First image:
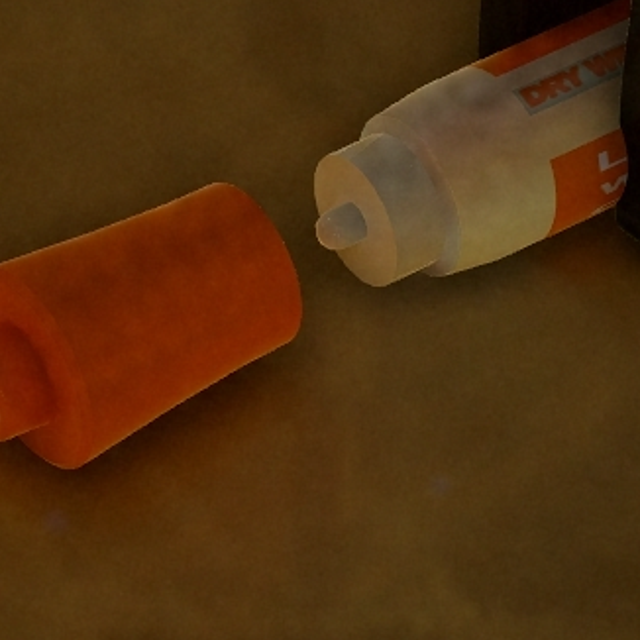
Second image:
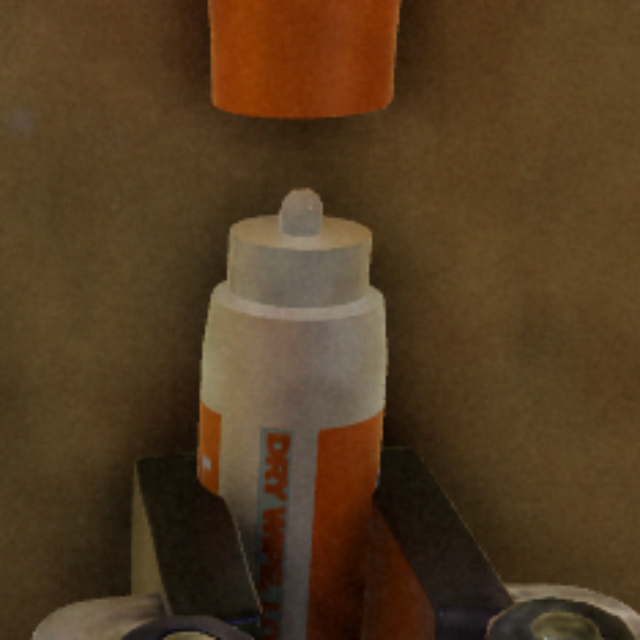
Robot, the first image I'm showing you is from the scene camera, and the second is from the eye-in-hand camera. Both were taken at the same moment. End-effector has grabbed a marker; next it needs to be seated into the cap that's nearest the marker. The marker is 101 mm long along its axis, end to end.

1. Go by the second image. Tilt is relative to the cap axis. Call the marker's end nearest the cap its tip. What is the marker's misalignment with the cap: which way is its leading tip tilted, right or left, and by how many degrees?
Right, 2 degrees

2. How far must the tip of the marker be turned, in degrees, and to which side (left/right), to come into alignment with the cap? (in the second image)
2 degrees, left

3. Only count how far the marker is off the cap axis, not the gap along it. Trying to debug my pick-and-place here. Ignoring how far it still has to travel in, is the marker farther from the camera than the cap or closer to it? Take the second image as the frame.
Farther
